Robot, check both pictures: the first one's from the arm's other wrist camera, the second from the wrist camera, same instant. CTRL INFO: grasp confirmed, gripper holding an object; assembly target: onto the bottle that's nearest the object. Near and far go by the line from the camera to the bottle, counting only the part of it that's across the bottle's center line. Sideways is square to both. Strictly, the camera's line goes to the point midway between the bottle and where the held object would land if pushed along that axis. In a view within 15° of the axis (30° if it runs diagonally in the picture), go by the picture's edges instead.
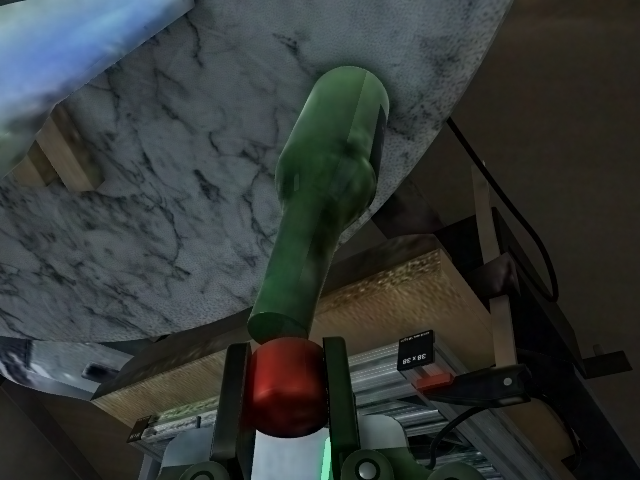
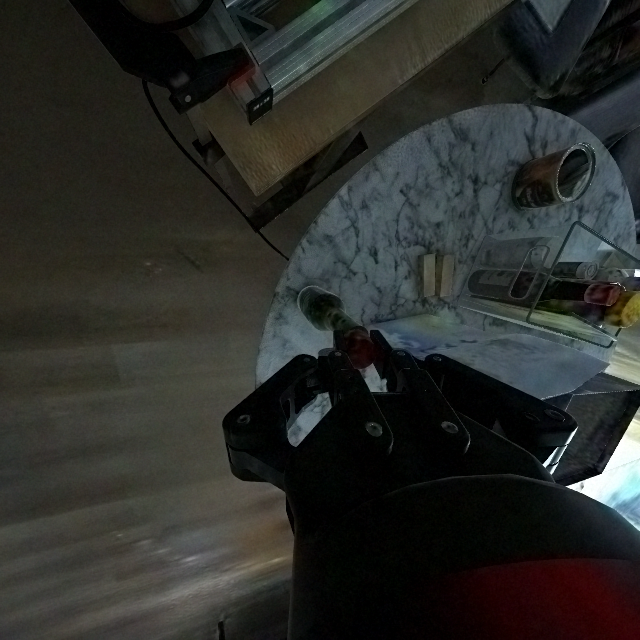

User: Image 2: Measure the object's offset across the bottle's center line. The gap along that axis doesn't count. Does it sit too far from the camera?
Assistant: No.

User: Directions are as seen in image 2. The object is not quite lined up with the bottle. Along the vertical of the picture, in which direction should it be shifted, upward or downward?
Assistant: Upward

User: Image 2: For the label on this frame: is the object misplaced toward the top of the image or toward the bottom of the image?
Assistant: Bottom

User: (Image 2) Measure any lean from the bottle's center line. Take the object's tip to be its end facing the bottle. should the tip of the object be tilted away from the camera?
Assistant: no

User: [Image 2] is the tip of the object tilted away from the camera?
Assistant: yes

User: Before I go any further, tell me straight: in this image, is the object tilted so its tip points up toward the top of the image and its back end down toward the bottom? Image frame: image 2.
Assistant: Yes

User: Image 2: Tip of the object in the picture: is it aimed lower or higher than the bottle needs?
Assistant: higher

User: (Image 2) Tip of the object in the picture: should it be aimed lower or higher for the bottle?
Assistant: lower
